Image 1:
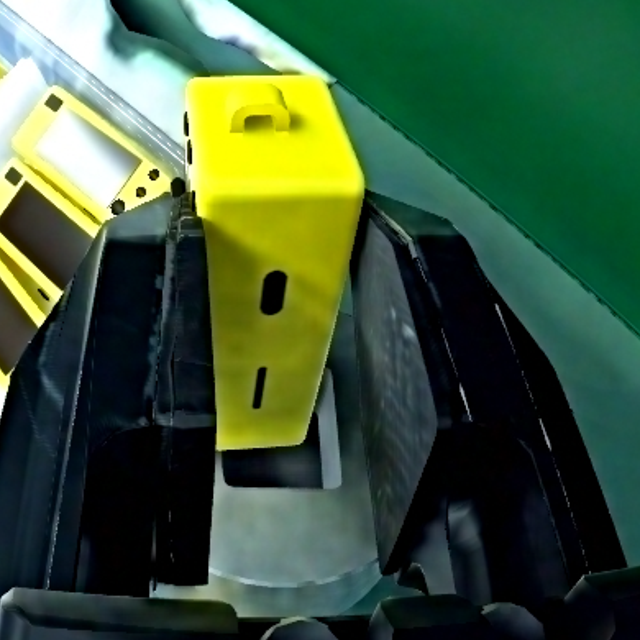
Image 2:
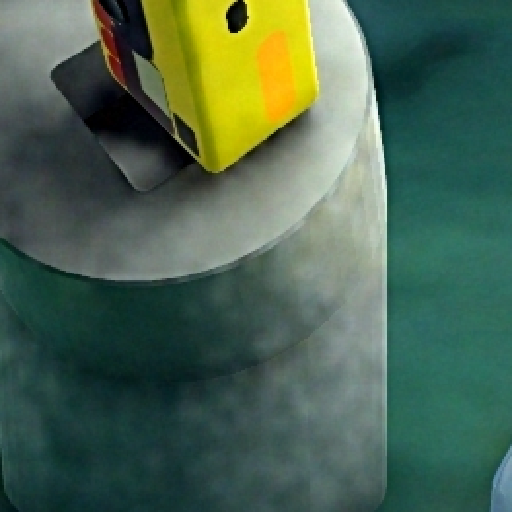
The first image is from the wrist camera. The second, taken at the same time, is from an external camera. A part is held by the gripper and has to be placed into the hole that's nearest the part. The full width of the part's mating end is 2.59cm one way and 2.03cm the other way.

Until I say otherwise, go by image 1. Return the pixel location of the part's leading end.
(241, 393)
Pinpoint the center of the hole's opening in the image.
(280, 423)
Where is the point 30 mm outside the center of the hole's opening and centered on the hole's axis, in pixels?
(306, 319)
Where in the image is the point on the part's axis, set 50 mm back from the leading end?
(264, 185)
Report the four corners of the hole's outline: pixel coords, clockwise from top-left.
(223, 363), (331, 366), (342, 488), (221, 486)
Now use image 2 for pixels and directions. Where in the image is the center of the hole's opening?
(153, 94)
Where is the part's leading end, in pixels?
(214, 88)
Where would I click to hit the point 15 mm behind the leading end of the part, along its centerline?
(201, 26)
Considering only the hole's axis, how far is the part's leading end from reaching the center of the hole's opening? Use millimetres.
1 mm
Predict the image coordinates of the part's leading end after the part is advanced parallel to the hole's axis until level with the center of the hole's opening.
(215, 93)
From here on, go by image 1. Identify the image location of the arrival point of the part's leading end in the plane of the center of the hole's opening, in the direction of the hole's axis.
(240, 397)
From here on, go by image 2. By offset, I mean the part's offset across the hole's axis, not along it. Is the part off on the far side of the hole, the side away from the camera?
No
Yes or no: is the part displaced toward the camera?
Yes
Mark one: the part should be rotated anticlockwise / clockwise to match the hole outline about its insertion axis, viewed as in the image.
clockwise
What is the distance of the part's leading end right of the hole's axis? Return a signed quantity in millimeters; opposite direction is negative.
+9
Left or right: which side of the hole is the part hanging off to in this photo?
right
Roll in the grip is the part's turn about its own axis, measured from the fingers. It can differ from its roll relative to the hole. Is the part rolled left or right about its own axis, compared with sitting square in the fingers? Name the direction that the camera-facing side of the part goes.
right
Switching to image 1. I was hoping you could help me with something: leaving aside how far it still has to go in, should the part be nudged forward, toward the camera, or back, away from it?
forward
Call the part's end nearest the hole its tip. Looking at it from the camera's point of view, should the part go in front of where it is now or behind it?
front
